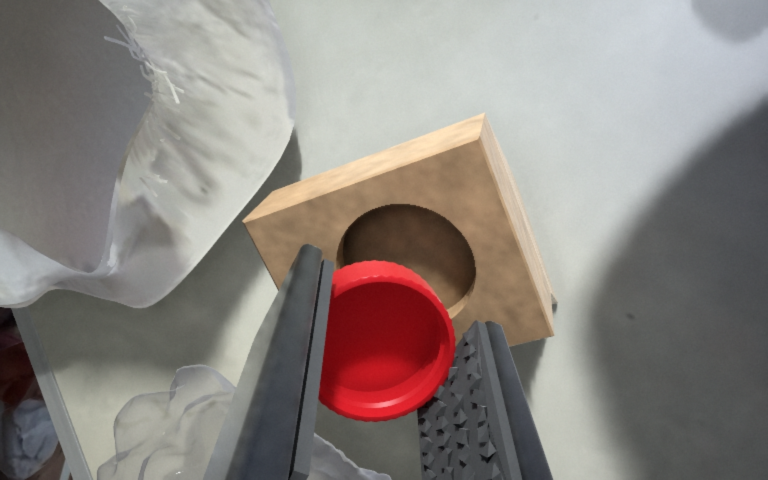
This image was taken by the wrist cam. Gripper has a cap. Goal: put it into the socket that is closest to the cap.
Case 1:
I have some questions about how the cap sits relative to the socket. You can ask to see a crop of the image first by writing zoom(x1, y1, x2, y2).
zoom(200, 40, 550, 390)
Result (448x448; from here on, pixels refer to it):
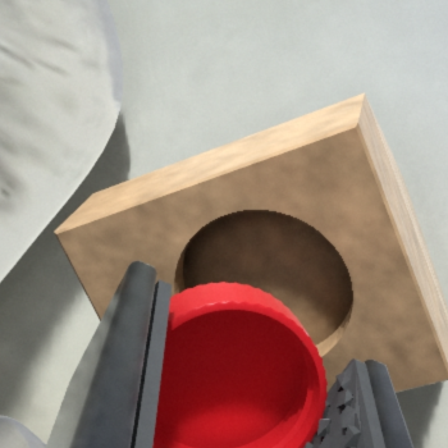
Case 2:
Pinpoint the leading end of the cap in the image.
[219, 369]
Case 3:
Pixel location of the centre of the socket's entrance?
[261, 294]
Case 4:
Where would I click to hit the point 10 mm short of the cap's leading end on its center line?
[227, 394]
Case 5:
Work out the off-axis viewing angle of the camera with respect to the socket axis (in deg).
28
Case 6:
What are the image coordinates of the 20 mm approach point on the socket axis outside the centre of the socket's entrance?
[243, 345]
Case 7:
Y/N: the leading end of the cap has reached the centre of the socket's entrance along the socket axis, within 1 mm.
No
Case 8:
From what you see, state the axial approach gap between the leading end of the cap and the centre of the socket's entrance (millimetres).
31.7
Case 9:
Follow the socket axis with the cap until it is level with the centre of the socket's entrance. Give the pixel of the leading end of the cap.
[253, 284]
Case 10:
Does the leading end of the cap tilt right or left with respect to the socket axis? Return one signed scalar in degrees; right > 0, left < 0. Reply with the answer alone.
-15
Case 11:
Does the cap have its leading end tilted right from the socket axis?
No
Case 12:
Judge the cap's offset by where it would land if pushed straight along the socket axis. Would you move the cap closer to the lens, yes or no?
No
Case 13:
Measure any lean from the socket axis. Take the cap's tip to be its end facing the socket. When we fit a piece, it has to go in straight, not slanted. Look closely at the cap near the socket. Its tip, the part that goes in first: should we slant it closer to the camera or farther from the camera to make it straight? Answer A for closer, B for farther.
A
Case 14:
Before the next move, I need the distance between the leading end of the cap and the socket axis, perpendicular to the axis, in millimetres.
2.7
